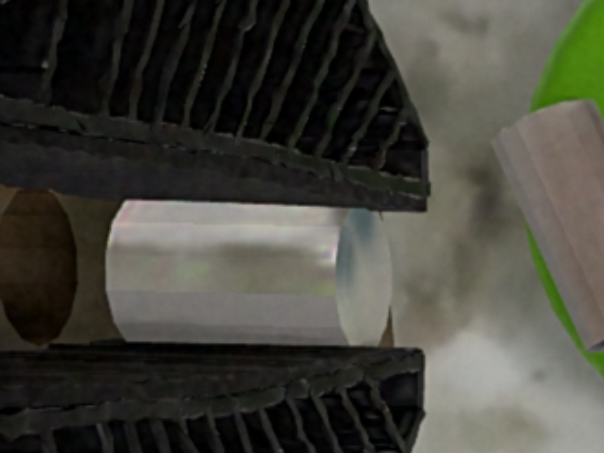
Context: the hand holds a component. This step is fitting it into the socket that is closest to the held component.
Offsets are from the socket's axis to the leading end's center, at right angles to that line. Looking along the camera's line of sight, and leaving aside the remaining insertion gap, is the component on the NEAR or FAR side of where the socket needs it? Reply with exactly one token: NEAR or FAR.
NEAR
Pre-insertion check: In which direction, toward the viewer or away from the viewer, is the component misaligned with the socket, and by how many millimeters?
Toward the viewer, 2.4 mm
